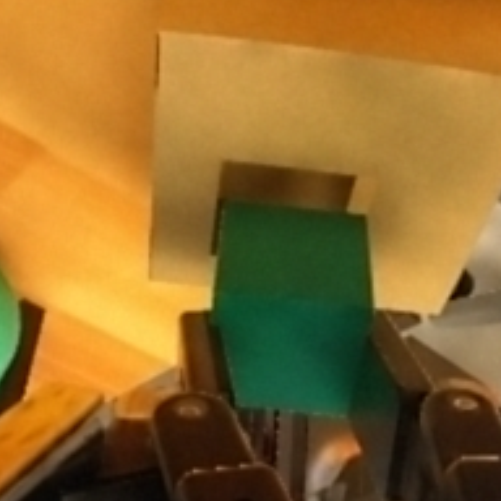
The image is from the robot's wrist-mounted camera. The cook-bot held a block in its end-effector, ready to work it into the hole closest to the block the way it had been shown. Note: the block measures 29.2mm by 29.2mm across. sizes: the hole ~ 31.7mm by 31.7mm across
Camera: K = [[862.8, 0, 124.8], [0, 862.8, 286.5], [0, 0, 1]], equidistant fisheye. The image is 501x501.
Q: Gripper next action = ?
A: Tilt the block's back end 15 degrees away from the camera, pivoting on its leading end. Roll it 3 degrees clockwise, as seen from its back end. Move the block 0.54 cm toward the camera. Then push it straight in.
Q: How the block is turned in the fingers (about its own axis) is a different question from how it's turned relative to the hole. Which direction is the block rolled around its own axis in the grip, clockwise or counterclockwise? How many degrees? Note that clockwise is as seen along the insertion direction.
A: 0 degrees
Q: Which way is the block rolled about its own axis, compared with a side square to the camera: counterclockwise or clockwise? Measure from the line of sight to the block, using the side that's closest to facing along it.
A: clockwise
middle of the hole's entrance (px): (289, 219)
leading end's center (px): (288, 262)
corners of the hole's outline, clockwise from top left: (221, 159), (378, 178), (347, 272), (209, 256)
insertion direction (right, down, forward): [0.14, -0.81, 0.57]
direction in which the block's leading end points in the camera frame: [0.17, -0.64, 0.75]
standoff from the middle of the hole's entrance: 0.72 cm
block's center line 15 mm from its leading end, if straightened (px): (286, 321)
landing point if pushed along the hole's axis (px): (289, 235)
